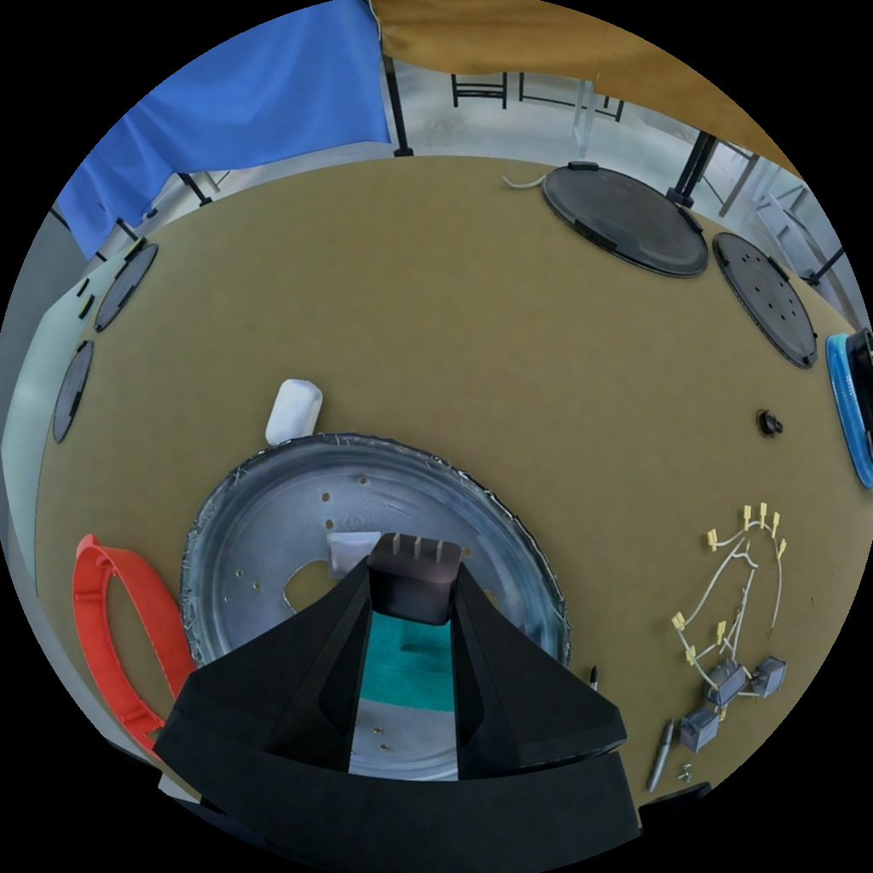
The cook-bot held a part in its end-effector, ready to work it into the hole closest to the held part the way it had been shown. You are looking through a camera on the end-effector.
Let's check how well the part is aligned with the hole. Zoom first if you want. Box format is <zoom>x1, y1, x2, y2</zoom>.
<zoom>280, 470, 520, 710</zoom>
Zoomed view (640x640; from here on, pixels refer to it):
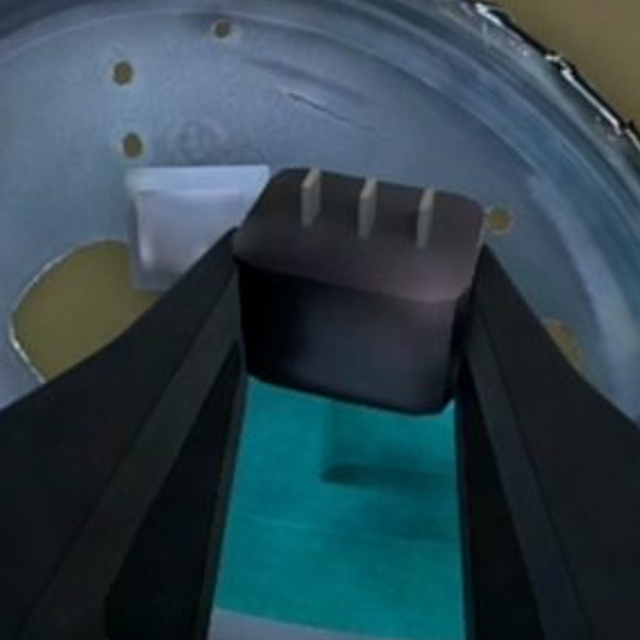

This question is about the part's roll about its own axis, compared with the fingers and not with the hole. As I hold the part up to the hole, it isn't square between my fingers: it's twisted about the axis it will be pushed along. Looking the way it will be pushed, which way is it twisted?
Clockwise

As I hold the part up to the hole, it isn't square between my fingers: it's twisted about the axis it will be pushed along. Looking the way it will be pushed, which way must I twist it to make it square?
Counterclockwise

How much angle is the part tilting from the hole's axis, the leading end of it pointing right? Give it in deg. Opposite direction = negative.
-1

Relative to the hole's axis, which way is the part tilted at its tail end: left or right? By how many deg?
Right, 1°

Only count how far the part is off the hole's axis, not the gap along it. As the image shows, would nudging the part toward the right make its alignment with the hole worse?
No

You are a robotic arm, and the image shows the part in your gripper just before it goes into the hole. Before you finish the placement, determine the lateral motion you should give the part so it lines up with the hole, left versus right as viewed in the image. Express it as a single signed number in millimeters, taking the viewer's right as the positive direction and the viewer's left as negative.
+7.4 mm

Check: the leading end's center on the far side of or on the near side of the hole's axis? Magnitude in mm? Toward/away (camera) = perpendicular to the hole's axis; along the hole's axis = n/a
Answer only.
Near side, 10.6 mm

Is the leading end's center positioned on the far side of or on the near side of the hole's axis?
Near side

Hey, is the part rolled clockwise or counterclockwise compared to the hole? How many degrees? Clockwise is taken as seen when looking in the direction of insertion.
Clockwise, 4°

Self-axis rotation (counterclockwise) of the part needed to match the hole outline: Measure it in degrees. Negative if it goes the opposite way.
4

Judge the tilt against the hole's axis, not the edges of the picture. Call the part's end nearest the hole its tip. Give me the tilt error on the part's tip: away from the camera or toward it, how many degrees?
Away from the camera, 13°

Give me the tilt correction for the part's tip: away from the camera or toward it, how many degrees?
Toward the camera, 13°

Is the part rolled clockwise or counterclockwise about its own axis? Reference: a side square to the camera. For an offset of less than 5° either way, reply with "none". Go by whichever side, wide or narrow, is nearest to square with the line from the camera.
Clockwise

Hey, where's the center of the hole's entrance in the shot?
(404, 445)

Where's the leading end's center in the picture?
(357, 345)

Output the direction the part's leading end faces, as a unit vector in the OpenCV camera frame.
[-0.06, 0.95, 0.29]

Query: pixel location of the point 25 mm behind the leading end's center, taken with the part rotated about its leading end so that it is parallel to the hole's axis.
(363, 180)

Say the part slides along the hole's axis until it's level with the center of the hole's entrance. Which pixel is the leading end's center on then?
(354, 486)

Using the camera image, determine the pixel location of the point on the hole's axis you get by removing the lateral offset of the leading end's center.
(412, 308)
